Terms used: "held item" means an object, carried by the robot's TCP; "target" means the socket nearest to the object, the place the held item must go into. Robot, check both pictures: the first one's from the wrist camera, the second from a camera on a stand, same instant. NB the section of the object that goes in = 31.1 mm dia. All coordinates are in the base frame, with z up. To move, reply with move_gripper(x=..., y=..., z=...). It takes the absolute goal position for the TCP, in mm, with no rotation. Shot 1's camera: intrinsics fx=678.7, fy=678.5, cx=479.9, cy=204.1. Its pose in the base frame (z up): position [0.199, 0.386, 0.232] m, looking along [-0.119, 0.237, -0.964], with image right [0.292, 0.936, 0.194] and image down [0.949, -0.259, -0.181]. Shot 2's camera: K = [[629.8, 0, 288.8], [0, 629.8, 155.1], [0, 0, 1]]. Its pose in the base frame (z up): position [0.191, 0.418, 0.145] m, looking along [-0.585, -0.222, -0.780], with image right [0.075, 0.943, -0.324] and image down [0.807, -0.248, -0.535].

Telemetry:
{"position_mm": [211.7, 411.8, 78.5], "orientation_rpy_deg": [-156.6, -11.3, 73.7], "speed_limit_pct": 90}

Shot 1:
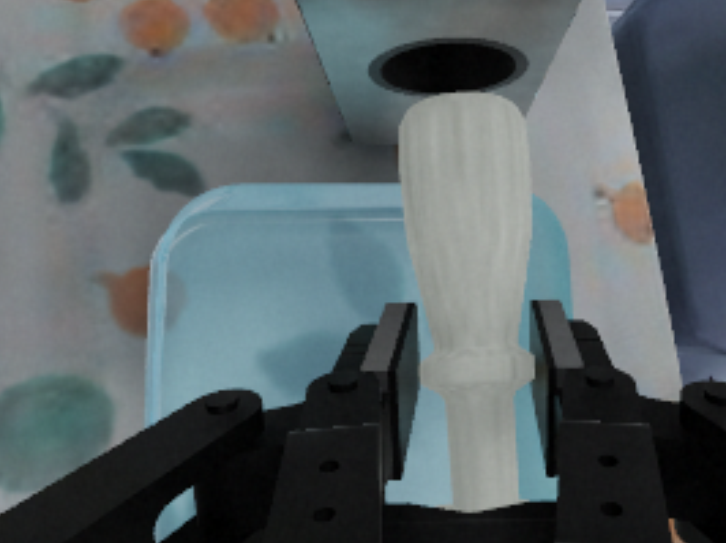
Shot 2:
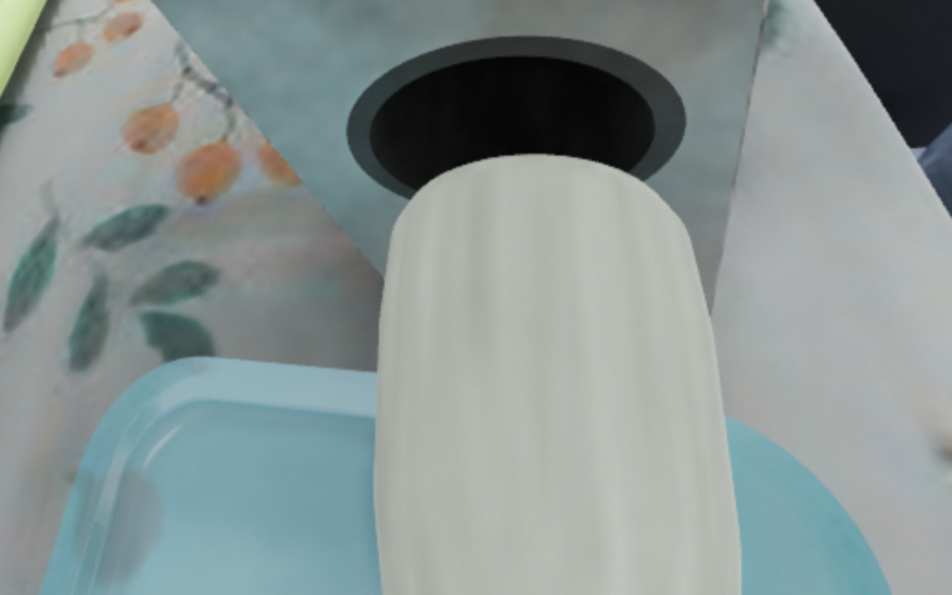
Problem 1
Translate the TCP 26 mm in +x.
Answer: move_gripper(x=237.7, y=411.8, z=78.5)
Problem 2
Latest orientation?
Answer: [-156.6, -11.3, 73.7]
